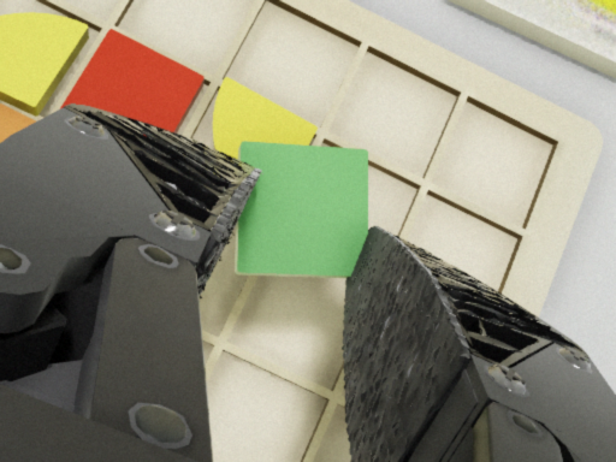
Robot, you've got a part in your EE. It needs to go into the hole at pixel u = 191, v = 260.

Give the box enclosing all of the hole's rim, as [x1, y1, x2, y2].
[109, 184, 268, 338]

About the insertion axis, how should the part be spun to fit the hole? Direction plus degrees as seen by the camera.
CW 24.5°

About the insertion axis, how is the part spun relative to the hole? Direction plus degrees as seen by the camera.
CCW 24.5°

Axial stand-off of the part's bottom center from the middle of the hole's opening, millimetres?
Unclear when looking along the axis: probably 25 to 44 mm. A side view would help.

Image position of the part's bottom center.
[300, 213]

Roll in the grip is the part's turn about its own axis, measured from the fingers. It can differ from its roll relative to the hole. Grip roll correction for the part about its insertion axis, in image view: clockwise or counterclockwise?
clockwise

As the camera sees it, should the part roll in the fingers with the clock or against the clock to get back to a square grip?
with the clock

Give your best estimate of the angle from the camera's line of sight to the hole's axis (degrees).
10.8°

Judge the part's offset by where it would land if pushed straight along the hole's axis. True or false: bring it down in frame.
True

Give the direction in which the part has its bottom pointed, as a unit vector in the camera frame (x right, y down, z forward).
[-0.20, 0.15, 0.97]

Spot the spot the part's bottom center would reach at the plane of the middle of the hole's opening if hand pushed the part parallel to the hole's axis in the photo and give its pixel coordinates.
[279, 243]

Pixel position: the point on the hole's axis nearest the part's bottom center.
[194, 231]

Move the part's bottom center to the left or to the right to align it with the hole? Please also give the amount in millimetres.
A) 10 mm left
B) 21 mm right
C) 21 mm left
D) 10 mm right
C

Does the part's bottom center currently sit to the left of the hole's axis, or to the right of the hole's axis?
Right

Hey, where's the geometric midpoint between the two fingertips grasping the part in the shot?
[305, 220]
